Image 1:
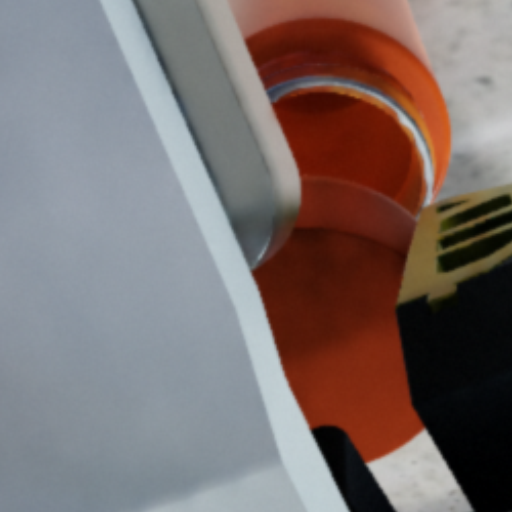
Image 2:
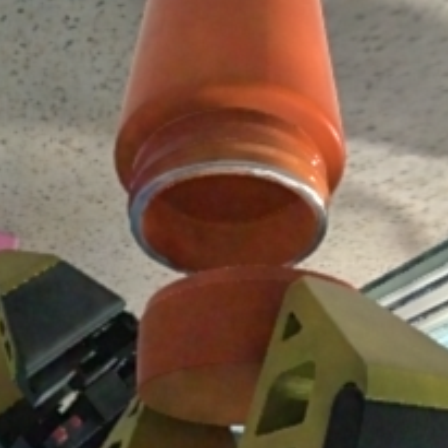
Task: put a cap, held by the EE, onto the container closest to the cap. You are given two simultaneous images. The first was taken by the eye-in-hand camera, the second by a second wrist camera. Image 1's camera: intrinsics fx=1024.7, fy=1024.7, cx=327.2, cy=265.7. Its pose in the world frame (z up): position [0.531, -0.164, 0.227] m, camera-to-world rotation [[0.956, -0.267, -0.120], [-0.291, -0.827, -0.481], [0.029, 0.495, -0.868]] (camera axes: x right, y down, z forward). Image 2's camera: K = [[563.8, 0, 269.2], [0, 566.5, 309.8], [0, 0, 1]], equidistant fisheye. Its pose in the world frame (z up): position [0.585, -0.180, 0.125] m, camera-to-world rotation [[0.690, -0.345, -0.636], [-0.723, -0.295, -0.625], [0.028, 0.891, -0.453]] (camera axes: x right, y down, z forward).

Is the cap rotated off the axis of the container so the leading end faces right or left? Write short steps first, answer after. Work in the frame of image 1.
Leading end at (308, 299)
10 mm back along its center line: (307, 331)
If it were straight, that would be at (309, 330)
The difference has a component of 2.0 px left
At about 5.86 px/mm, that's 2.0 / 5.86 = 0.3 mm
Its back end leans asin(0.3 / 10) = 2° that way, so its leading end points right
Final answer: Right
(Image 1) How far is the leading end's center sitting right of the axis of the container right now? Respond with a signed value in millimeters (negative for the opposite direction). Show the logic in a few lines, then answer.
Leading end at (308, 299), container at (321, 186)
Gap along the axis ≈ 12.7 mm
Pushed straight on, it lands at (307, 264)
Its miss has a component of 17.3 px left
Scale that way ≈ 5.38 px/mm
Offset = 17.3 / 5.38 = 3.2 mm
Final answer: -3.2
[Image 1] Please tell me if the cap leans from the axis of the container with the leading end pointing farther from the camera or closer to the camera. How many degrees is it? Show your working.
If it were straight, the cap would be seen about 32° from end-on
It's seen about 33° from end-on
Its back end leans 33 - 32 = 1° farther from the camera, so its leading end points closer to the camera
Final answer: 1° closer
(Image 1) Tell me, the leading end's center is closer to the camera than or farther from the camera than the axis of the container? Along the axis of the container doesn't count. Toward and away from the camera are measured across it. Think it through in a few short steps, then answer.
Image 1: leading end at (308, 299), container at (321, 186)
Image 2: leading end at (257, 320), container at (228, 231)
Let g be the gap along the axis, d the offset away from image 1's camera, and s the offset to the right in image 1
s ≈ -3.2 mm
In image 1 it looks 19.9 mm out along the axis: 0.43 g + 0.9 d + 0.02 s = 19.9
In image 2 it looks 19.0 mm out along the axis: 0.82 g + 0.47 d - 0.33 s = 19.0
Solving: g = 12.6 mm, d = 16.1 mm
Final answer: Farther
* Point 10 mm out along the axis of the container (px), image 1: (323, 211)
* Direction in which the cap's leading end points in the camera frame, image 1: [0.00, -0.52, 0.85]
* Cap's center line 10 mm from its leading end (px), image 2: (258, 363)
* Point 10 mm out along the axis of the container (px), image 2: (228, 273)
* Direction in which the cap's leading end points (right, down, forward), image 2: [-0.01, -0.91, 0.41]
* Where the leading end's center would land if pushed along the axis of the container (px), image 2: (256, 269)
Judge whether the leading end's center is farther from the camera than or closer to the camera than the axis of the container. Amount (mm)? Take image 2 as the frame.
15.2 mm farther
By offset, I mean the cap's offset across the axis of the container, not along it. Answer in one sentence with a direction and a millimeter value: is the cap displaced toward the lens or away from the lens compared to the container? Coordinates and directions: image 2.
It is displaced 15.2 mm away from the lens.
